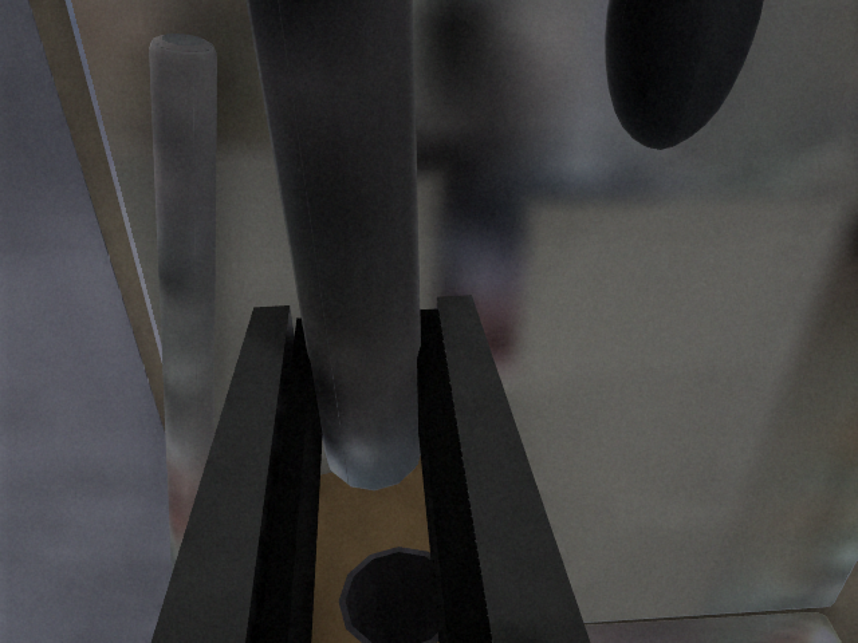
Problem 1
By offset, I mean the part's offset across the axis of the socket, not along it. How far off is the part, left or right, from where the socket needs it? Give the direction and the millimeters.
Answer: 2 mm left
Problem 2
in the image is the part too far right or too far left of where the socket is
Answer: too far left
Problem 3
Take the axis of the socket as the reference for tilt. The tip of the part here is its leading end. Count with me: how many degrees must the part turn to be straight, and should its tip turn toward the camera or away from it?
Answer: 7.9 degrees, toward the camera.
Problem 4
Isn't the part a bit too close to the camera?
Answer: Yes
